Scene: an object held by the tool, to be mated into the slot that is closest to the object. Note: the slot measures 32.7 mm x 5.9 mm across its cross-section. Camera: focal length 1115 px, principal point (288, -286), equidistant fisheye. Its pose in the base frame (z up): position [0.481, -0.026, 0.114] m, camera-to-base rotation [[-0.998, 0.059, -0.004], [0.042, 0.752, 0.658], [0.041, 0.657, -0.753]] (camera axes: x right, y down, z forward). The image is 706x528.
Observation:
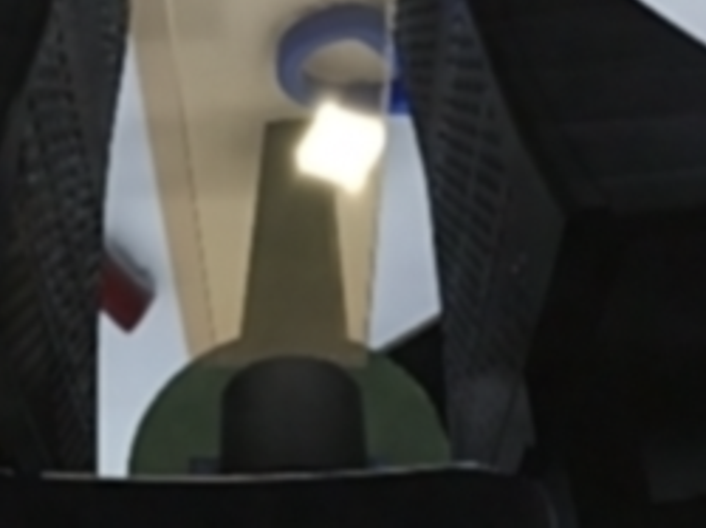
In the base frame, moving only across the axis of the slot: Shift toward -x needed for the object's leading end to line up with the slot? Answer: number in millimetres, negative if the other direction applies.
-3.0
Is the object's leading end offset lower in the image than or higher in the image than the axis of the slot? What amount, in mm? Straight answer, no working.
14.3 mm higher
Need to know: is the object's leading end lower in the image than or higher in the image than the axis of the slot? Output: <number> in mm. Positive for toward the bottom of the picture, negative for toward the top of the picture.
-14.3
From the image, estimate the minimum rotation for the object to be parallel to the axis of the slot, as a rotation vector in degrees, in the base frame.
[-11, -1, 7]
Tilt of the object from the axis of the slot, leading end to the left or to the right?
Left
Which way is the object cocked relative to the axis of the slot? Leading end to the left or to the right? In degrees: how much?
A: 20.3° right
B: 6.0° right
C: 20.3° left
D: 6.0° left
D
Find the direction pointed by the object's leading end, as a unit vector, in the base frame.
[0.03, 0.98, 0.18]
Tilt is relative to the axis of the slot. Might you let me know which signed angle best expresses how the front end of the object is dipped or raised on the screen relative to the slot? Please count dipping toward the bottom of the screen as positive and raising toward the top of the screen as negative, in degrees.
+10.9°
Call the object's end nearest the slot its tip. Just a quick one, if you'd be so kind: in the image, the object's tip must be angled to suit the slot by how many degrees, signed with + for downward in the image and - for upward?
-10.9°
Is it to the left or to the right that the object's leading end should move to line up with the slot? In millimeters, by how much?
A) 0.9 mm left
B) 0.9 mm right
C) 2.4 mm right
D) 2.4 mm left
D
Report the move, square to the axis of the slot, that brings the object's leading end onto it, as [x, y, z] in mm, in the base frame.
[3.0, 0.2, 14.1]
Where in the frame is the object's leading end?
(277, 362)
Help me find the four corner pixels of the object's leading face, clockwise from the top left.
(189, 356), (366, 357), (366, 366), (189, 365)
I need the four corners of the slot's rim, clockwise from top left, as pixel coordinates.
(197, 459), (376, 458), (377, 488), (196, 488)
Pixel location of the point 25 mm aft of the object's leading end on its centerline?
(273, 289)
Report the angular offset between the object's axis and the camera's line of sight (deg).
26.2
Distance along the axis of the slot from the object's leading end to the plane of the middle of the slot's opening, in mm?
Unclear when looking along the axis: about 24 to 47 mm. A look from the side would settle it.
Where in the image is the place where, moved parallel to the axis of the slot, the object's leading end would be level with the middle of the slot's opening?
(299, 403)
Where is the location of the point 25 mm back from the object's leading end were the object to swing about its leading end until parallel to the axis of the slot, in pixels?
(254, 318)
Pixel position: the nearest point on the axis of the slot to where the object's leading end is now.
(262, 445)
